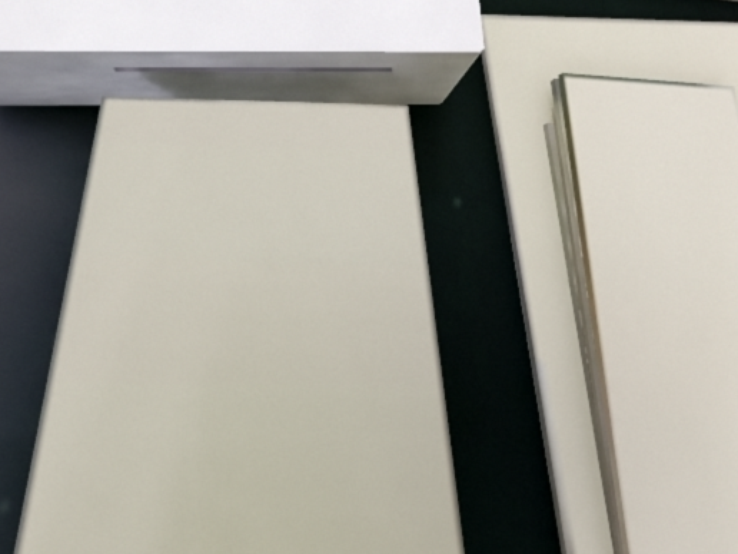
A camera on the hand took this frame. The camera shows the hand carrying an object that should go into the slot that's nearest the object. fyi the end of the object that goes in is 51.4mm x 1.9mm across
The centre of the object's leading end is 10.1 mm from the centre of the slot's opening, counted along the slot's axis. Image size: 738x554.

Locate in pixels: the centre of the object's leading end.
x=256, y=103
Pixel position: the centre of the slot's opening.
x=255, y=69
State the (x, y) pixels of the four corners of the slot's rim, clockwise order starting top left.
x=113, y=67, x=394, y=67, x=392, y=72, x=115, y=71
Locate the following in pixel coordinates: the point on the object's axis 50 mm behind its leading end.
x=247, y=414
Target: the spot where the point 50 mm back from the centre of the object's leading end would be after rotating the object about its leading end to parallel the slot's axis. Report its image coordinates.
x=257, y=431
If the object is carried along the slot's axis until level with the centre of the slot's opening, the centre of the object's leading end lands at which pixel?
x=256, y=48
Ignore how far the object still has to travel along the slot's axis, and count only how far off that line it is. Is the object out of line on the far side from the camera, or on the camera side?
On the camera side, 11.6 mm.
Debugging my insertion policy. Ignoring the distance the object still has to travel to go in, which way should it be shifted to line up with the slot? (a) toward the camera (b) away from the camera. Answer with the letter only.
b
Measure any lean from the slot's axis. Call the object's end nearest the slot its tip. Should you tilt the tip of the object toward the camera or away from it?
toward
